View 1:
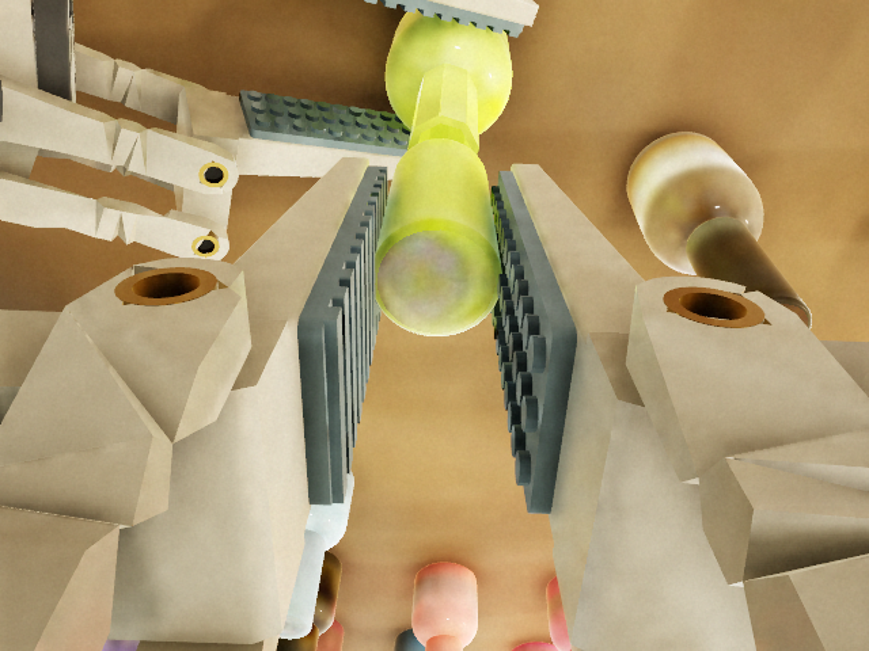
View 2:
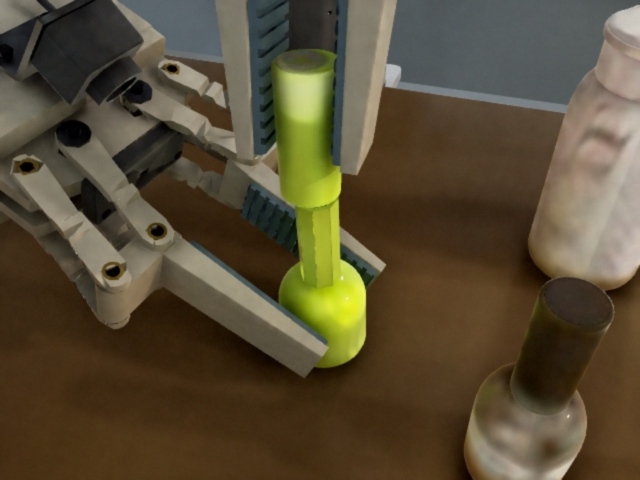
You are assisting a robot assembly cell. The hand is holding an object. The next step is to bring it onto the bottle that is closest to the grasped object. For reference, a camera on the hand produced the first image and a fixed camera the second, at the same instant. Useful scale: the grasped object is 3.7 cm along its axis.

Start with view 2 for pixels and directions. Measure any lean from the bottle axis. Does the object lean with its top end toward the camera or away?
away
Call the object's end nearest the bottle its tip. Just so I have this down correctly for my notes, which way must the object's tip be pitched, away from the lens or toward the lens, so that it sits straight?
Away
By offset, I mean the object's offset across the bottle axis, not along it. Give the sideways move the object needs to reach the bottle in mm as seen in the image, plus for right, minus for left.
+1 mm
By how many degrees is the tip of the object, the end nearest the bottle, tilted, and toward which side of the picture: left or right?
2° to the left
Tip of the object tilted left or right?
Left
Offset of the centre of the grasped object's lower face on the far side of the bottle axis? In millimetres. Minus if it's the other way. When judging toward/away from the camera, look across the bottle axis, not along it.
-4
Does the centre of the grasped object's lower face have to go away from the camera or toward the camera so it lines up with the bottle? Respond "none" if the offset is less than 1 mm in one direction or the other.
away
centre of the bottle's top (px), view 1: [442, 150]
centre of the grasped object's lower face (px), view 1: [440, 183]
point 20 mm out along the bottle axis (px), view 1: [439, 199]
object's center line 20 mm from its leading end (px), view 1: [438, 230]
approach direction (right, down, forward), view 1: [0.04, -0.60, 0.80]
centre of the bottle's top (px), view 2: [315, 196]
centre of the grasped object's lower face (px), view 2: [310, 191]
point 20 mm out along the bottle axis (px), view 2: [312, 137]
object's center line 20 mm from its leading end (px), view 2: [309, 125]
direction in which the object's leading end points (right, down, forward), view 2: [0.01, 0.77, 0.64]
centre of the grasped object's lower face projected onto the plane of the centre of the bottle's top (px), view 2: [311, 205]
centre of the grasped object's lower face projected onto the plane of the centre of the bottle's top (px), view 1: [441, 171]
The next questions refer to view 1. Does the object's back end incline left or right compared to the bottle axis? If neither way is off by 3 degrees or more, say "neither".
neither
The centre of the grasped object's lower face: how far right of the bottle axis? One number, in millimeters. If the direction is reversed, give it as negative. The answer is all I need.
0
